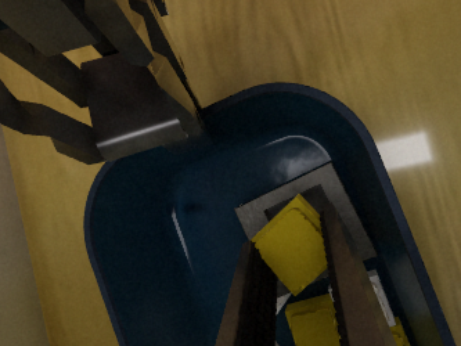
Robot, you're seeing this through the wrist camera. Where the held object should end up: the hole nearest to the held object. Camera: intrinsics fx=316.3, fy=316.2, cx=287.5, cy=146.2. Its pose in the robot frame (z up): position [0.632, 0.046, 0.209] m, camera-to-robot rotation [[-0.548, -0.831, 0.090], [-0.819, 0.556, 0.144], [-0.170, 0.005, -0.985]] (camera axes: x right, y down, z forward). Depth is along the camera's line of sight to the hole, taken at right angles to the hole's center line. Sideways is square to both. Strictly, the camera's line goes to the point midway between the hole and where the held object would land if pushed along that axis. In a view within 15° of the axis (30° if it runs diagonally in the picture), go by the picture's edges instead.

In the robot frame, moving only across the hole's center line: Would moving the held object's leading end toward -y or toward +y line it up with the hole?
+y
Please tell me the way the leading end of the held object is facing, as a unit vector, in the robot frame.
[0.01, -0.02, -1.00]
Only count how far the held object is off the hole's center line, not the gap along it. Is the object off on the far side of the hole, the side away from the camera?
No
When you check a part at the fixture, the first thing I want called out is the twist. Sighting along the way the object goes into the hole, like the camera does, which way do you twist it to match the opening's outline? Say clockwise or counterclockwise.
clockwise
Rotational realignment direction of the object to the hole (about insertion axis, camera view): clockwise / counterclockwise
clockwise
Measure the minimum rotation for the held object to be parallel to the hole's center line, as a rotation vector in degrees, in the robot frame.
[1, 0, 0]
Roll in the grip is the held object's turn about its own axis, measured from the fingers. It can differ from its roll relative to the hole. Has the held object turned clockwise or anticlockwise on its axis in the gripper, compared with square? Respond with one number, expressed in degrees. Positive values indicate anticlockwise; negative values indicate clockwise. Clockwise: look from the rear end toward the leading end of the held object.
17
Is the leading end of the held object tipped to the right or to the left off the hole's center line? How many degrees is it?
0°
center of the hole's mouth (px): (305,226)
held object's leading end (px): (298,240)
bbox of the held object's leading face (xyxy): [253, 193, 346, 286]
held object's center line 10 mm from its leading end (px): (295,247)
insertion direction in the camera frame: [0.17, -0.01, 0.99]
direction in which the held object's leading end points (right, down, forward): [0.18, -0.02, 0.98]
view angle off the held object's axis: 20°
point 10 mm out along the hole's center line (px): (303,231)
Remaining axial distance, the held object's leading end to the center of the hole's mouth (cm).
Can't tell exactly at this size: probably 1.70 to 3.70 cm. A closer look would help.
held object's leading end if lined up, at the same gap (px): (297,243)
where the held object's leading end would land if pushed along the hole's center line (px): (306,223)
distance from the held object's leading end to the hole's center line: 0.17 cm
